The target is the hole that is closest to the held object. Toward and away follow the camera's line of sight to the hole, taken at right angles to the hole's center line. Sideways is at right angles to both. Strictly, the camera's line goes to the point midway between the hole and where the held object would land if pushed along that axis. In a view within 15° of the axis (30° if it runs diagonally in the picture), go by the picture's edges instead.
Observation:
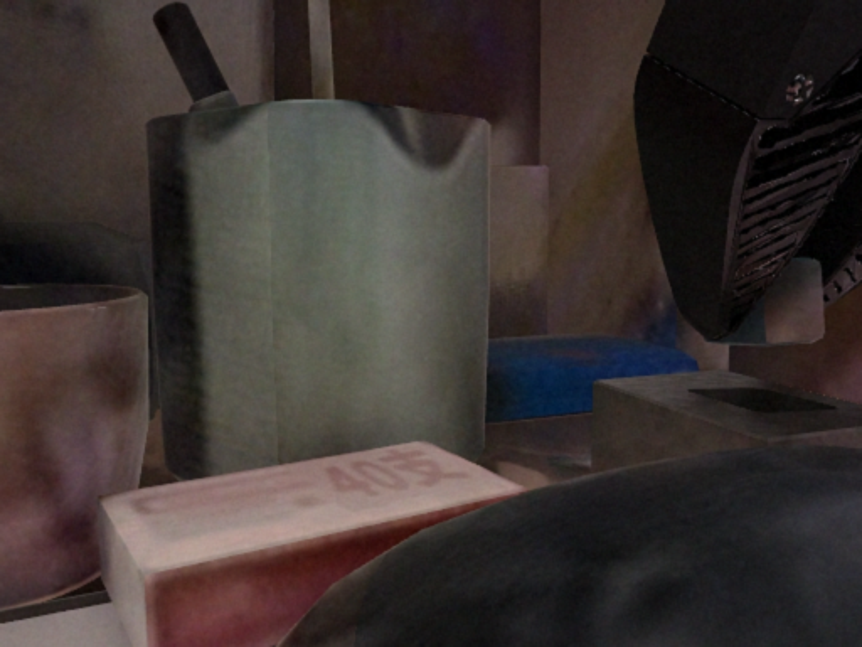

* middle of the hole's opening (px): (758, 398)
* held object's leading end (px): (761, 343)
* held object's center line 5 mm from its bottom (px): (759, 317)
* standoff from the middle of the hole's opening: 10.9 mm
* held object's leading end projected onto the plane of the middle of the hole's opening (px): (758, 398)
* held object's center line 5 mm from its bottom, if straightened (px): (762, 317)
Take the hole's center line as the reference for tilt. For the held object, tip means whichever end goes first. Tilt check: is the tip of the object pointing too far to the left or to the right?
right
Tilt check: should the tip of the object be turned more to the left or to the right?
left
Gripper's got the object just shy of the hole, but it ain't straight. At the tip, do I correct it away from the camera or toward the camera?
Away
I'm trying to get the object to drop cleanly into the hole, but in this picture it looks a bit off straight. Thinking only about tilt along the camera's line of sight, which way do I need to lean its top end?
Toward the camera
